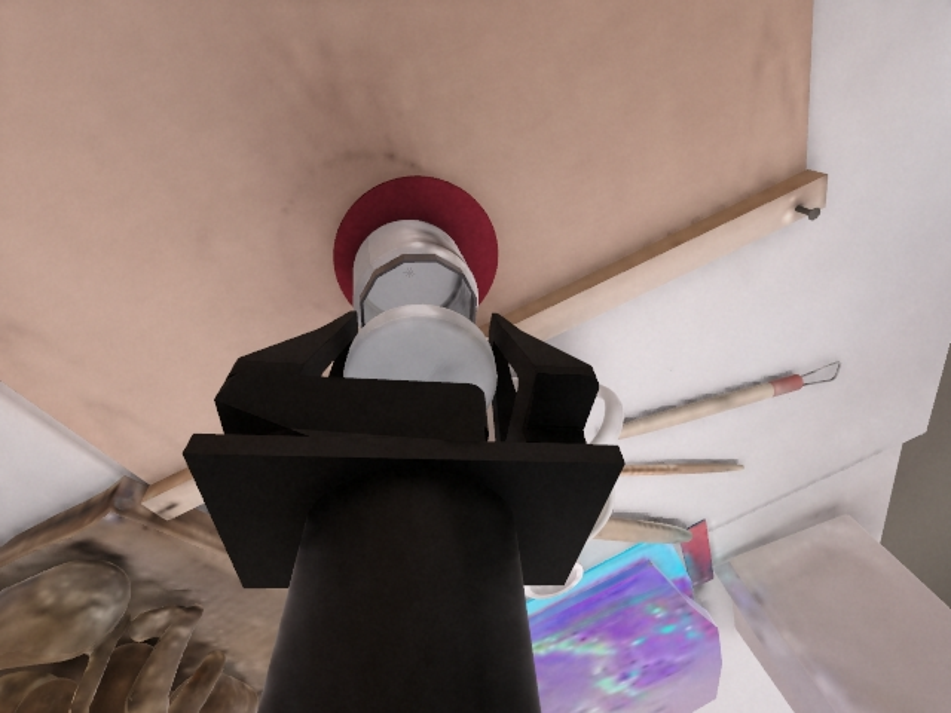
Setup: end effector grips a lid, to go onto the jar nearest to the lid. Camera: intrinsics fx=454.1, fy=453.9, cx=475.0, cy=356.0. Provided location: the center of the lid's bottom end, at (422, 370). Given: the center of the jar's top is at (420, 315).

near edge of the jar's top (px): (407, 259)
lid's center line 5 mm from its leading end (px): (421, 377)
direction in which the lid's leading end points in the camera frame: [-0.07, -0.52, 0.85]
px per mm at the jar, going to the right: 2.2
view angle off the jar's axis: 28°
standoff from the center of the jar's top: 30 mm
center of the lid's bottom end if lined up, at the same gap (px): (428, 349)
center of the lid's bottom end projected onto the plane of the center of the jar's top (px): (414, 335)
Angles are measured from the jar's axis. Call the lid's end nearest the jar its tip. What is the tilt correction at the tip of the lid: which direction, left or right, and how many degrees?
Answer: Left, 8°
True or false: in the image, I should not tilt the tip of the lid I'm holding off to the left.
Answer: False
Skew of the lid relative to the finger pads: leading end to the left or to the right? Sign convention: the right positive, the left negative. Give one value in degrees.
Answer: 0
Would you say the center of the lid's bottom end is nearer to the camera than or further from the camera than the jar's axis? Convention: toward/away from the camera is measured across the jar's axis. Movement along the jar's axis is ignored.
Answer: further
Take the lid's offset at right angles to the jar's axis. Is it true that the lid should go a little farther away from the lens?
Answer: No
